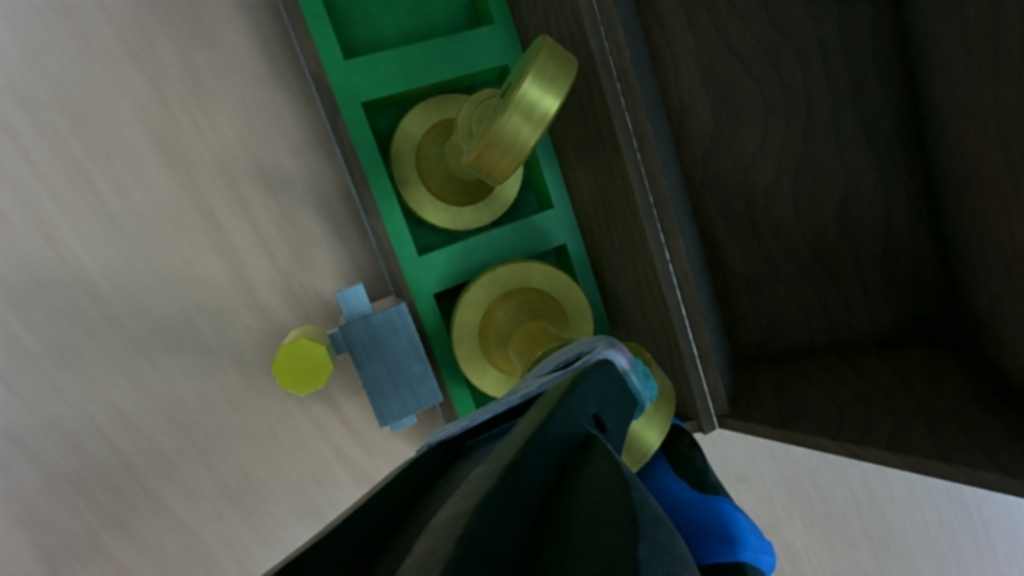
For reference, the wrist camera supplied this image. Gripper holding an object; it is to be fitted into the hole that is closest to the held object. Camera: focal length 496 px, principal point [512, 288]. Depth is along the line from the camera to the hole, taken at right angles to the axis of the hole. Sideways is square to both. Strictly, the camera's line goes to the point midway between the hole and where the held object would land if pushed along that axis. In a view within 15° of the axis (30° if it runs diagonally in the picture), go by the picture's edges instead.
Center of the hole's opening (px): [525, 334]
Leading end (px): [520, 327]
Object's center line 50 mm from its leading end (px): [574, 394]
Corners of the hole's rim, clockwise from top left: [431, 293], [566, 241], [608, 371], [483, 430]
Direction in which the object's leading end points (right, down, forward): [-0.18, -0.17, 0.97]
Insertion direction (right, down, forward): [-0.31, -0.06, 0.95]
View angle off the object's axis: 19°
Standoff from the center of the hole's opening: 5.8 mm

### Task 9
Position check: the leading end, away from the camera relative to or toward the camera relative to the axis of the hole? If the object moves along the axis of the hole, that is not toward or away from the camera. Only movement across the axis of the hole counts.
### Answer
Toward

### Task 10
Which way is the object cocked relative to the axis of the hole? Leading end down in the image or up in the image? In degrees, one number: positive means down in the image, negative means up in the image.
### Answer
-8

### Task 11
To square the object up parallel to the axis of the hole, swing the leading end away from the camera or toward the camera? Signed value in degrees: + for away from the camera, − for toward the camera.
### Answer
-4
